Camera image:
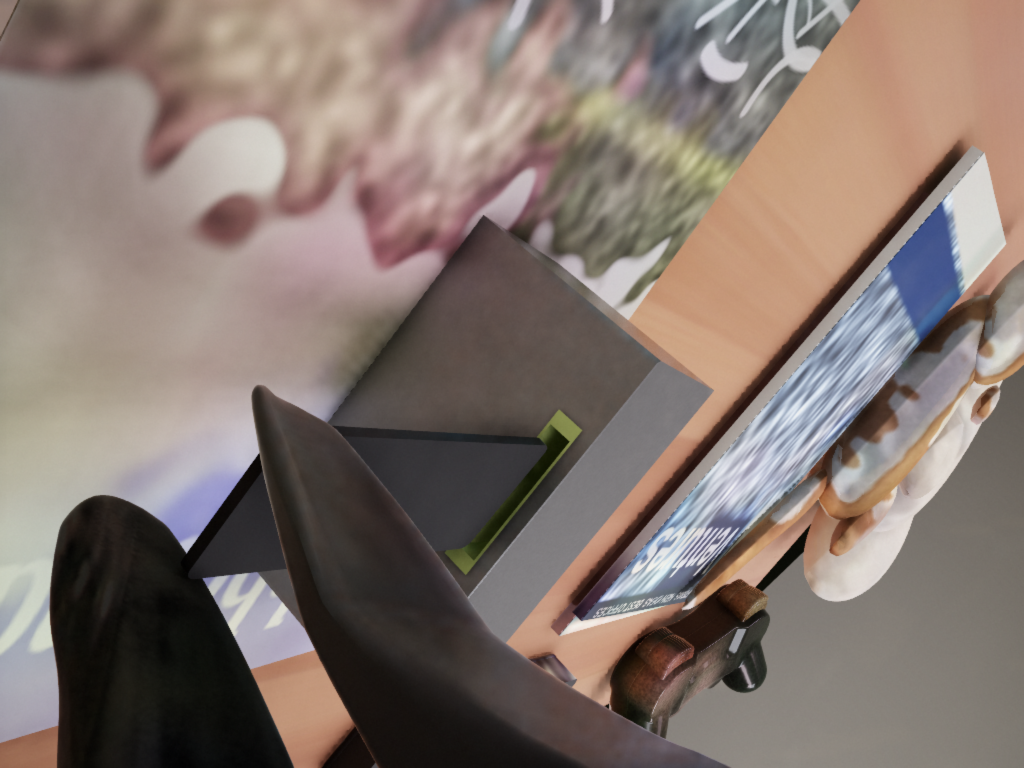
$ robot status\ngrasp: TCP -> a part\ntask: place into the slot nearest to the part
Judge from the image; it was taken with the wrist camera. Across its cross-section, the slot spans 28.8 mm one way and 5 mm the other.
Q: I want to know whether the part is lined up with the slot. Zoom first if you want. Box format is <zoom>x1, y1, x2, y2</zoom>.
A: <zoom>140, 200, 660, 720</zoom>
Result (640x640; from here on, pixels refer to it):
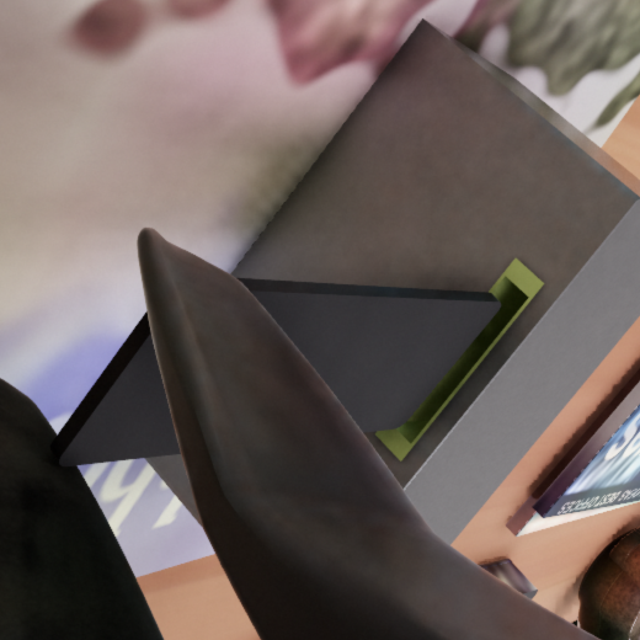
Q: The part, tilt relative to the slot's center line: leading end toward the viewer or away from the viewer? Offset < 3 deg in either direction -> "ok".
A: Toward
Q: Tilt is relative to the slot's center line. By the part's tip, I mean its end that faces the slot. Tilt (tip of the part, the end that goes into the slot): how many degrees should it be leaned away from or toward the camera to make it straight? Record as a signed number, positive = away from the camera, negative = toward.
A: 6.0°
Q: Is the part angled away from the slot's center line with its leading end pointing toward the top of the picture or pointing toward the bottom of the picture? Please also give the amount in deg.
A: Up, 4.1 deg
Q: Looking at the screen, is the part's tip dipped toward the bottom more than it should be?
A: No
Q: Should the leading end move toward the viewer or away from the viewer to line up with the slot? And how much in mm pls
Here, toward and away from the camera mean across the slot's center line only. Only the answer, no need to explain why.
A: Toward, 0.1 mm
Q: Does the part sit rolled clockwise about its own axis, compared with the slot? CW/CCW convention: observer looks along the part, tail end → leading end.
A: Yes
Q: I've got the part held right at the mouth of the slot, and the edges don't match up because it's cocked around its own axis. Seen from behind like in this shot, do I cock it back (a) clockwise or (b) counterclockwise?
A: b
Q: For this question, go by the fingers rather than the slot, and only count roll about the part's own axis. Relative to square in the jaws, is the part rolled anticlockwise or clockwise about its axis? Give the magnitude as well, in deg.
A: Anticlockwise, 1.2 deg
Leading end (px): [449, 361]
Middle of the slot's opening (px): [457, 360]
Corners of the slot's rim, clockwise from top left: [505, 275], [528, 297], [410, 443], [389, 421]
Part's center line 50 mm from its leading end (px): [221, 369]
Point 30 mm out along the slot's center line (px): [360, 350]
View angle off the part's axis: 31.3 deg
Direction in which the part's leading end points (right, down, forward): [0.51, 0.07, 0.86]
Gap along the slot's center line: 2.7 mm
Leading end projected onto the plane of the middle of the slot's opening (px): [456, 362]
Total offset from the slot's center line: 0.3 mm
